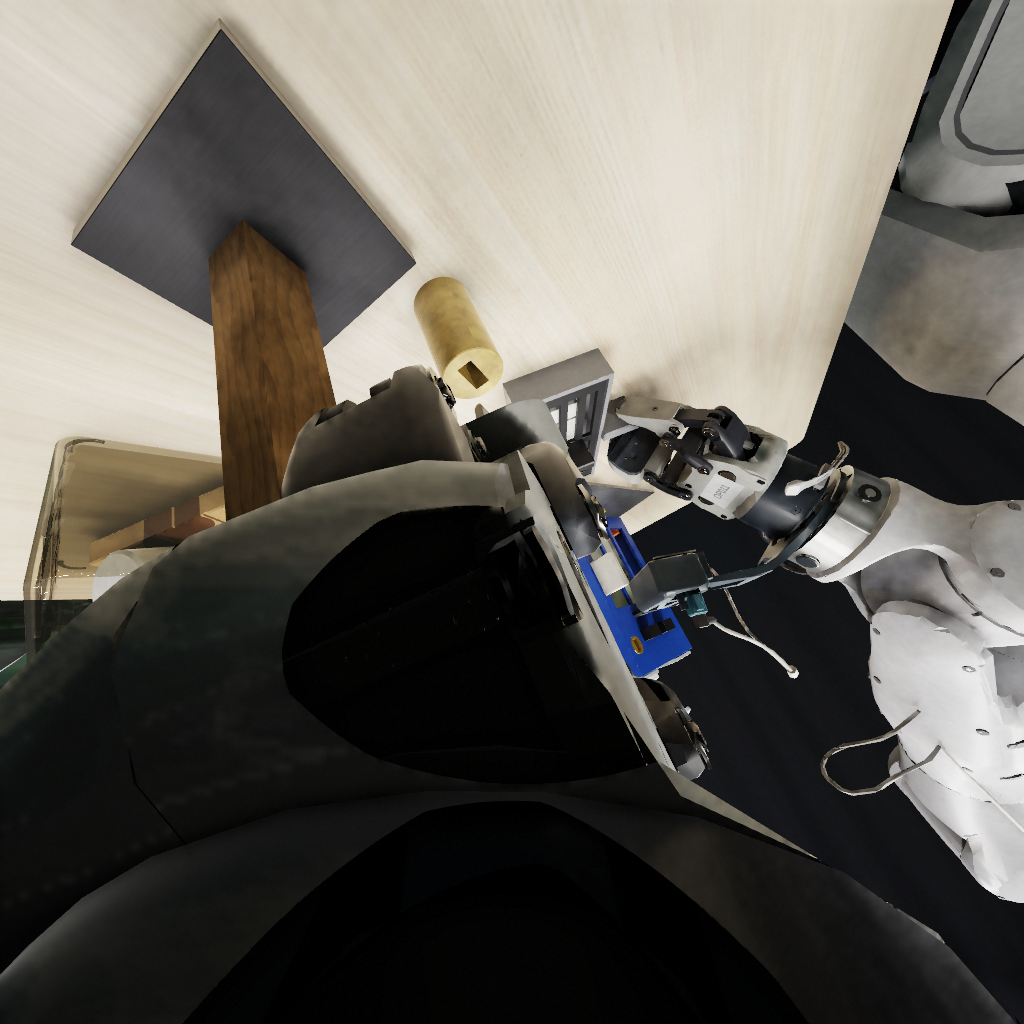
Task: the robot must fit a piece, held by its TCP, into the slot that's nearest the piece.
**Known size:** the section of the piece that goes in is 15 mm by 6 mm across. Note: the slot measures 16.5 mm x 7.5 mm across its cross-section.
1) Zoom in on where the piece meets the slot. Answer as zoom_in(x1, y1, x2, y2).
zoom_in(420, 320, 520, 420)
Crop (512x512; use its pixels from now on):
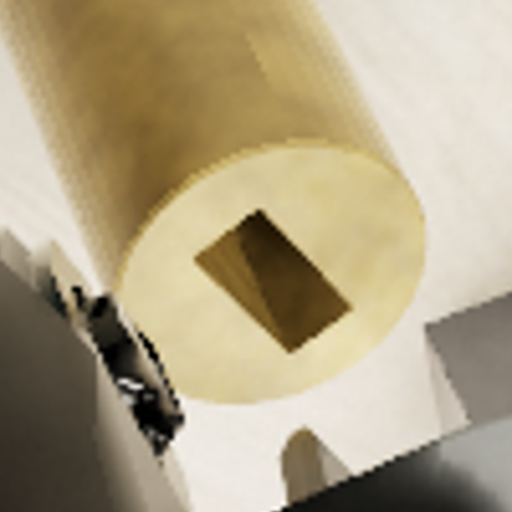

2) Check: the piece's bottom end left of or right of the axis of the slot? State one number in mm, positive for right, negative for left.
-2.1

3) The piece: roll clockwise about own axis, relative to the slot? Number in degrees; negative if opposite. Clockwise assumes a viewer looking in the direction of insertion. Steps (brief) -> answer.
Across its leading end, its midline runs from (314, 466) to (340, 450)
Matched to the slot, that would run from (314, 465) to (340, 450)
So it's rolled about 1° counterclockwise
Final answer: -1

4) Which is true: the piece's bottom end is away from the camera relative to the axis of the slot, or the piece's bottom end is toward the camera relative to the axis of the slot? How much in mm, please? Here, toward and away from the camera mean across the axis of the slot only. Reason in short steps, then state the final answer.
Leading end at (327, 458), slot at (275, 284)
Gap along the axis ≈ 17.0 mm
Pushed straight in, it lands at (266, 321)
Its miss has a component of 29.3 px away from the camera
Scale that way ≈ 8.07 px/mm
Offset = 29.3 / 8.07 = 3.6 mm
Final answer: Away, 3.6 mm
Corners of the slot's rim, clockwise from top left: (190, 259), (259, 206), (355, 308), (290, 355)
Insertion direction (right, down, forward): [-0.36, -0.85, 0.40]
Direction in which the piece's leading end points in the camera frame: [-0.20, -0.86, 0.47]
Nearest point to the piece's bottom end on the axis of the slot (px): (338, 423)
